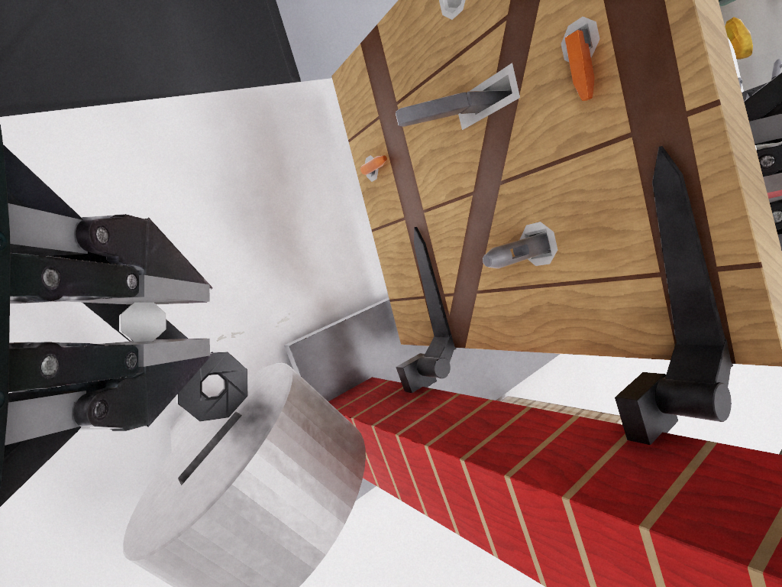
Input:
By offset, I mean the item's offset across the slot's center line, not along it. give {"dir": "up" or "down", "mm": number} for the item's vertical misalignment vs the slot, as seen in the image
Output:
{"dir": "up", "mm": 17.4}
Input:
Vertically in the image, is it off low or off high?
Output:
High
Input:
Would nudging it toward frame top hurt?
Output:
Yes
